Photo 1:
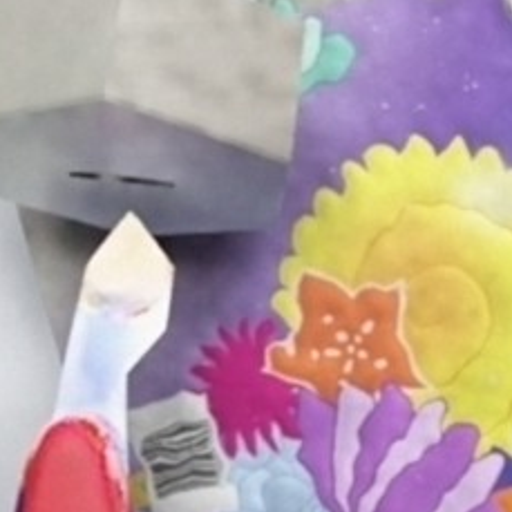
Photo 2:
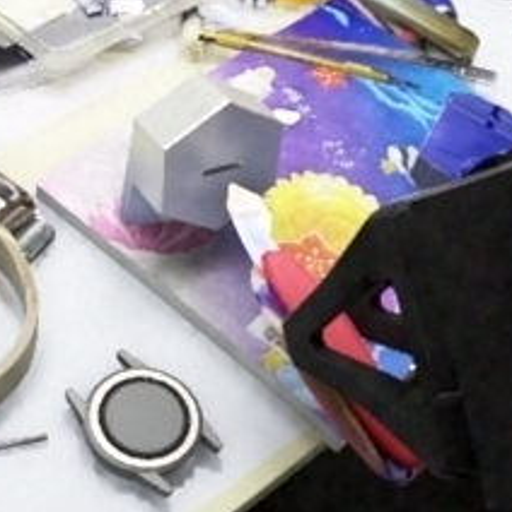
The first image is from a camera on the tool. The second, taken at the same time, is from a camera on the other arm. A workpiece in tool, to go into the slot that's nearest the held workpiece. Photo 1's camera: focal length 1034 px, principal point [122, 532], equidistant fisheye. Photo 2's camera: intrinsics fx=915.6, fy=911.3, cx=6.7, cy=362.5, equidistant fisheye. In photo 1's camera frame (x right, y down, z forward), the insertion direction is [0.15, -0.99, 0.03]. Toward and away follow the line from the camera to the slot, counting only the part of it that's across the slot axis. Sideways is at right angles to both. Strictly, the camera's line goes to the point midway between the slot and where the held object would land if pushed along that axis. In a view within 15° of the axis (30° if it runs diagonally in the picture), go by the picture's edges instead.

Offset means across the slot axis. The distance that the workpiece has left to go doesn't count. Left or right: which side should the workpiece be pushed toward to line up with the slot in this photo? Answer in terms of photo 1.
left
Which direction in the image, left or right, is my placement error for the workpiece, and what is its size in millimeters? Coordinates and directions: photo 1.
Right, 2.3 mm
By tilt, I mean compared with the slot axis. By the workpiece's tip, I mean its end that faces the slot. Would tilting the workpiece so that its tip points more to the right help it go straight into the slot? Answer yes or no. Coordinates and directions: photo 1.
yes
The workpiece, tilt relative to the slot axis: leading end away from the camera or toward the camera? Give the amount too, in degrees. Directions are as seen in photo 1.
16° toward
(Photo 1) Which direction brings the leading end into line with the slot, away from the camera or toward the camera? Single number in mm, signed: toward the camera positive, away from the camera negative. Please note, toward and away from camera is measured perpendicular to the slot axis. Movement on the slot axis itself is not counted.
4.8
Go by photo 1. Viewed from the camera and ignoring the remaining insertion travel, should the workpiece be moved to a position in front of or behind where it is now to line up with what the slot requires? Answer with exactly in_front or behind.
in_front
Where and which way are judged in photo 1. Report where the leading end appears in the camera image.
[131, 211]
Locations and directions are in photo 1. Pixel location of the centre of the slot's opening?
[121, 178]
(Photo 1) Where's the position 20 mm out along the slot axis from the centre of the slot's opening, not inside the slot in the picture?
[99, 309]
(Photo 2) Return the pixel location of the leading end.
[230, 184]
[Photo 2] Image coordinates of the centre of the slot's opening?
[223, 168]
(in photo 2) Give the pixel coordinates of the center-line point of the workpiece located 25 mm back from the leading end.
[267, 239]
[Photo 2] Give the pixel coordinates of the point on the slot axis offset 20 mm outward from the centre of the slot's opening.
[253, 200]
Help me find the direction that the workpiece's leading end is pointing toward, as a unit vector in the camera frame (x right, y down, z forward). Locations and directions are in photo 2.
[-0.39, -0.82, 0.43]
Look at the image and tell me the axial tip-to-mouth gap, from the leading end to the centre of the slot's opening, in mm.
3.1
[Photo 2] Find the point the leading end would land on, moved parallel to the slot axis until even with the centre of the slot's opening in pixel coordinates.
[225, 179]
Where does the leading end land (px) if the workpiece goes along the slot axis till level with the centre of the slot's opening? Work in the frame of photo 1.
[134, 192]
